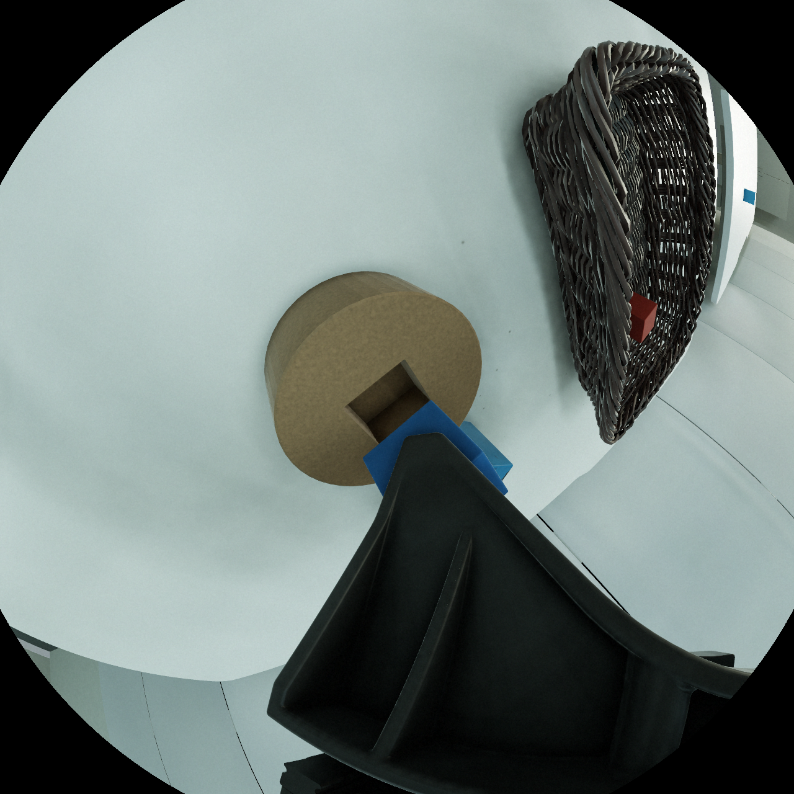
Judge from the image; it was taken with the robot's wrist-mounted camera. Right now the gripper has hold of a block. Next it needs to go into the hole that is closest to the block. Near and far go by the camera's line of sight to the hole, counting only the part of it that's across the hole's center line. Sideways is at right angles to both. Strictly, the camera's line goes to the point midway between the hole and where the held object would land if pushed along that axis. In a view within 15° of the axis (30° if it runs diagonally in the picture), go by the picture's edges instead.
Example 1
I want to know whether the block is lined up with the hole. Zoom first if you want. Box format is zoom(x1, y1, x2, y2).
zoom(240, 270, 480, 510)
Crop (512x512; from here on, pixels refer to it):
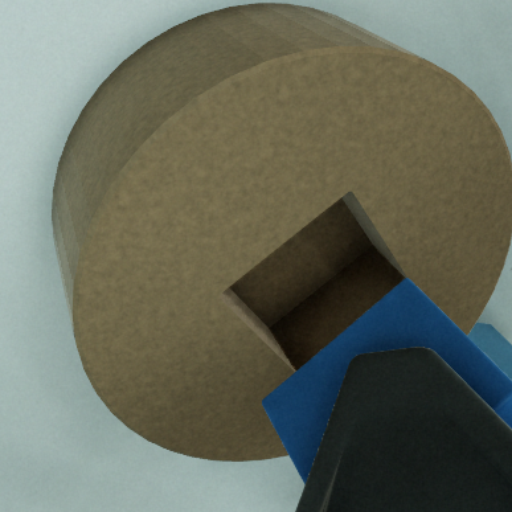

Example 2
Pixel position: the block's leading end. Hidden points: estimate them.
[377, 384]

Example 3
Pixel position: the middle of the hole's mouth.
[322, 290]

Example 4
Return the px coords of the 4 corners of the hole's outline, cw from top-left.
[217, 296], [351, 189], [412, 285], [299, 375]

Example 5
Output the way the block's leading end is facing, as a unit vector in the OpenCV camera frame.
[-0.41, -0.47, 0.78]

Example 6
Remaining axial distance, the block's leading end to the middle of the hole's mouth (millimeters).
26.5 mm

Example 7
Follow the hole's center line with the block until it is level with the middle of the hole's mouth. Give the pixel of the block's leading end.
[310, 296]

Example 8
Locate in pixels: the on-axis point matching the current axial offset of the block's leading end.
[391, 377]

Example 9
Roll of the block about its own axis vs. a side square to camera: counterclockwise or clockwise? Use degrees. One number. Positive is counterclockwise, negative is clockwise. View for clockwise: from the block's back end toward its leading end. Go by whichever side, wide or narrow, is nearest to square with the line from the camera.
4.8

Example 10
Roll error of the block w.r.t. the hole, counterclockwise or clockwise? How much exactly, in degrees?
2.4° counterclockwise

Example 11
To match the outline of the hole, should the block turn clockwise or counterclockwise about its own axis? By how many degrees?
2.4° clockwise

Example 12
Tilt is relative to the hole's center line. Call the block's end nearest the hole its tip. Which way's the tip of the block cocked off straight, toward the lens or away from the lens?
Away

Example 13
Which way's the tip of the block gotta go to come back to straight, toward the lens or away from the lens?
Toward
